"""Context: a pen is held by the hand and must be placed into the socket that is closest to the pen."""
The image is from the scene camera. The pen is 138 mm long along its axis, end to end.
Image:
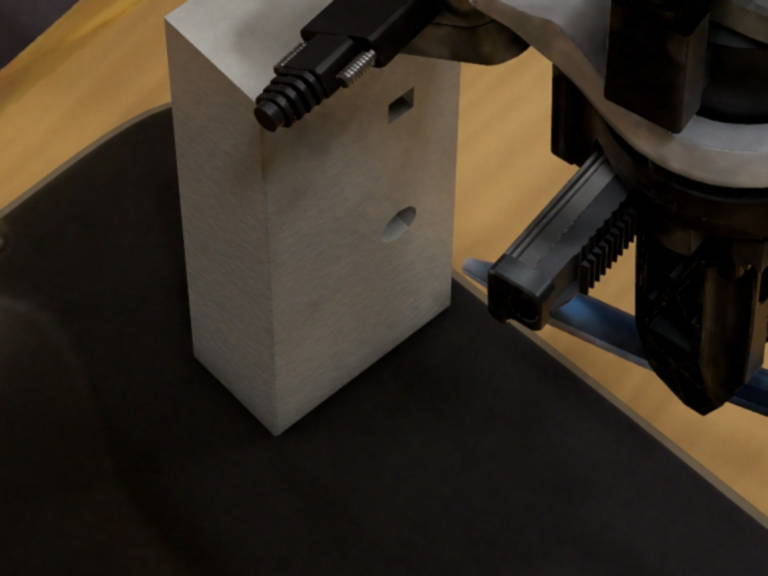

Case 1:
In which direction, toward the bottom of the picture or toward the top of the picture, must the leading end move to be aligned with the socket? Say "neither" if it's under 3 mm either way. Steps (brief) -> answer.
Leading end at (466, 265), socket at (398, 224)
Gap along the axis ≈ 21.5 mm
Pushed straight in, it lands at (403, 206)
Its miss has a component of 16.2 px toward the top of the picture
Scale that way ≈ 4.33 px/mm
Offset = 16.2 / 4.33 = 3.7 mm
=> Down
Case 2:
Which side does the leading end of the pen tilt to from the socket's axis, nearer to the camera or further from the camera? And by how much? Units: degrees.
Further, 11°
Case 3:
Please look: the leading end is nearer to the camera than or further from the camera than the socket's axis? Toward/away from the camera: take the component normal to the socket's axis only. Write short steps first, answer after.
Leading end at (466, 265), socket at (398, 224)
Gap along the axis ≈ 21.5 mm
Pushed straight in, it lands at (403, 206)
Its miss has a component of 8.5 px nearer to the camera
Scale that way ≈ 1.78 px/mm
Offset = 8.5 / 1.78 = 4.8 mm
=> Nearer
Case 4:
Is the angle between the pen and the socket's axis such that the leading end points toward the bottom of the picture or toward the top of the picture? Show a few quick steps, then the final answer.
Leading end at (466, 265)
50 mm back along its center line: (646, 339)
If it were straight, that would be at (620, 407)
The difference has a component of 67.3 px toward the top of the picture
At about 4.56 px/mm, that's 67.3 / 4.56 = 14.8 mm
Its back end leans asin(14.8 / 50) = 17° that way, so its leading end points toward the bottom of the picture
=> Down
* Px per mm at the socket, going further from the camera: 1.8
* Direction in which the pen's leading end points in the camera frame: [-0.77, -0.33, 0.55]
